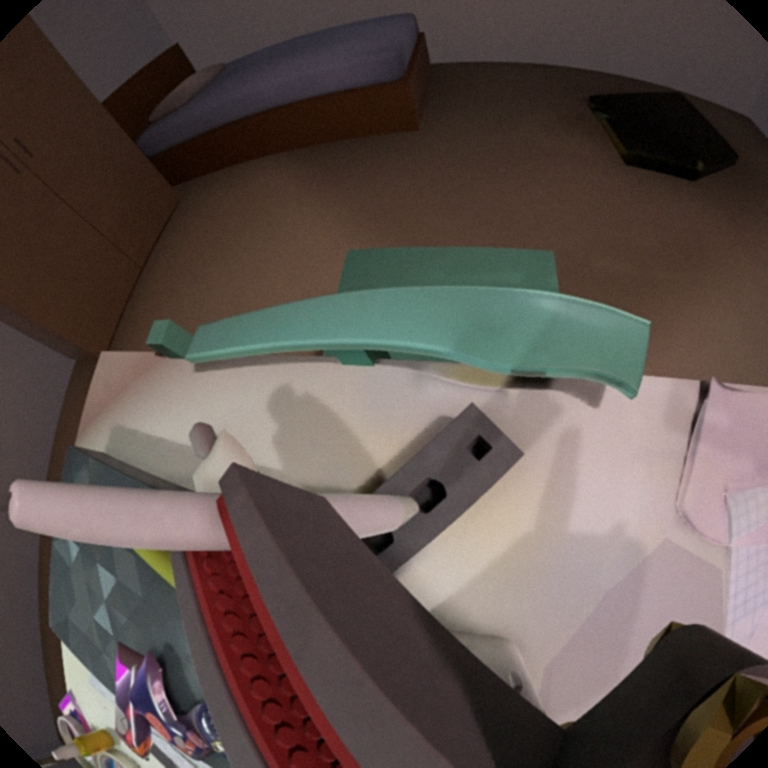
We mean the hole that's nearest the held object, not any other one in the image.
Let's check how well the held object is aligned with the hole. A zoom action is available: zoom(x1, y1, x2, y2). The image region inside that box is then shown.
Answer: zoom(350, 440, 490, 580)
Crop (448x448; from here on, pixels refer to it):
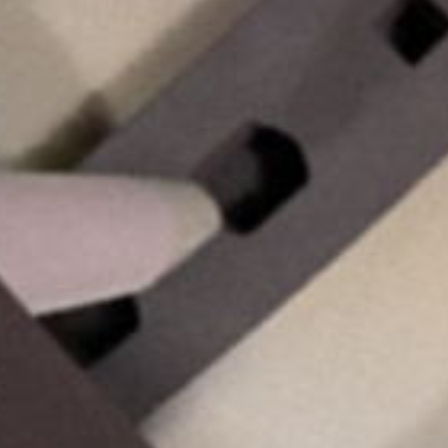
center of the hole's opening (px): [248, 176]
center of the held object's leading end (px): [190, 226]
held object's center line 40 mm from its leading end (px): [57, 242]
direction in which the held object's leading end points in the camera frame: [0.40, 0.29, 0.87]
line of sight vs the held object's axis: 19 degrees
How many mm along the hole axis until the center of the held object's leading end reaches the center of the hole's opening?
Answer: Unclear from nearly end-on: about 0 to 15 mm. A side view would settle it.
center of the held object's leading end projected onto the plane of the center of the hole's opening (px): [204, 225]
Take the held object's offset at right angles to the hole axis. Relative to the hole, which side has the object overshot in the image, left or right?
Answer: Left
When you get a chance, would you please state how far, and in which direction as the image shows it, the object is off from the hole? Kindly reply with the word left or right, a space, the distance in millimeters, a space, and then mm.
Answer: left 7 mm
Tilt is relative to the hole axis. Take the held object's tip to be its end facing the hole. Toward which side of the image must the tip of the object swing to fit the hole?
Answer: Left
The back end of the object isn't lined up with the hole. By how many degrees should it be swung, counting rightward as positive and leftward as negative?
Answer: +10°
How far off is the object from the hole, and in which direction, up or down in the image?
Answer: 7 mm down
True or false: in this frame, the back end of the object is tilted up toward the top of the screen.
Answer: False
